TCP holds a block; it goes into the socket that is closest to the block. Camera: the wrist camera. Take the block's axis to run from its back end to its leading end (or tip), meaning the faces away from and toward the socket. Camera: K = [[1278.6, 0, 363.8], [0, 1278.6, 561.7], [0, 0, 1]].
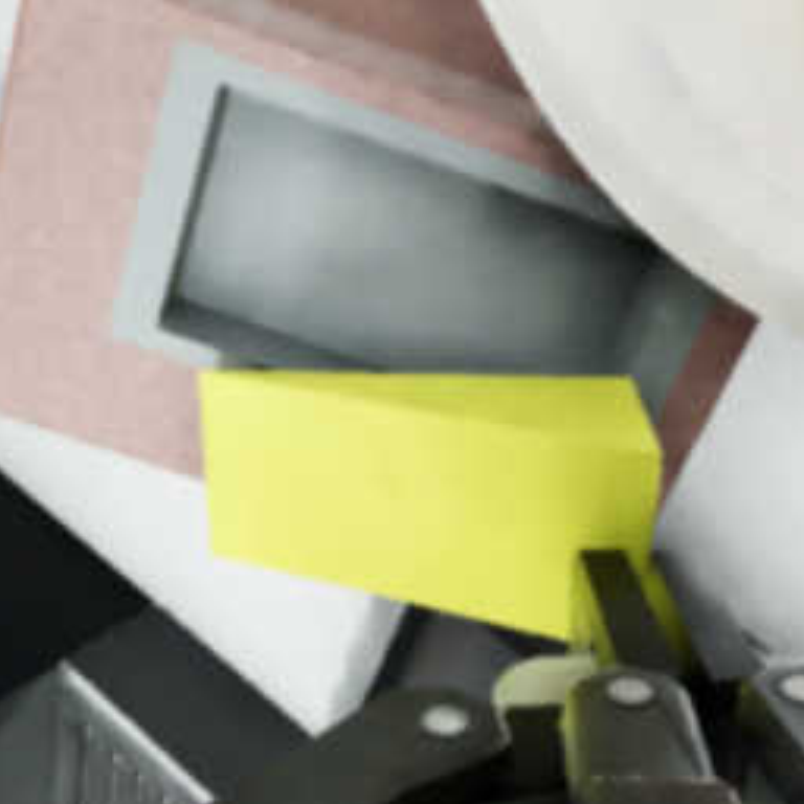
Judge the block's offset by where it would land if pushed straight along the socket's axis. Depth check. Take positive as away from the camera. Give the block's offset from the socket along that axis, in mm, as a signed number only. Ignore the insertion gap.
+24.5
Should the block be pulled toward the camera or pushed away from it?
pulled
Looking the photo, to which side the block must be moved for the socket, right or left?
Left
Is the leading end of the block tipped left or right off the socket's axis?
left
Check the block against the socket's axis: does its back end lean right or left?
right
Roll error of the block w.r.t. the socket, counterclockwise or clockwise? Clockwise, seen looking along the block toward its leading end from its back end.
counterclockwise
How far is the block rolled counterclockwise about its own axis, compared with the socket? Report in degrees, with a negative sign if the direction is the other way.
18
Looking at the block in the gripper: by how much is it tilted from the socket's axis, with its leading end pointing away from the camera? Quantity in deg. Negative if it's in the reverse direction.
1
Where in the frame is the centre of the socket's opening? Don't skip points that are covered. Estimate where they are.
[412, 292]
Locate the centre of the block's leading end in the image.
[412, 469]
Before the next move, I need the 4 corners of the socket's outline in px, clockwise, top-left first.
[219, 82], [687, 253], [581, 476], [154, 329]
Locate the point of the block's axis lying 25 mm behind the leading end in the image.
[415, 550]
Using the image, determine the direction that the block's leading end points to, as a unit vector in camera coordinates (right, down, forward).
[0.02, -0.48, 0.87]
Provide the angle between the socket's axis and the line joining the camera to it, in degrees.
18°
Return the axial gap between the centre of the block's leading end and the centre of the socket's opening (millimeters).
5.9 mm
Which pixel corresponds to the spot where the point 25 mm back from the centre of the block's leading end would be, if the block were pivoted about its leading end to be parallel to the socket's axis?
[404, 552]
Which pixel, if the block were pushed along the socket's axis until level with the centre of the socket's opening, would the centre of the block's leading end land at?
[413, 452]
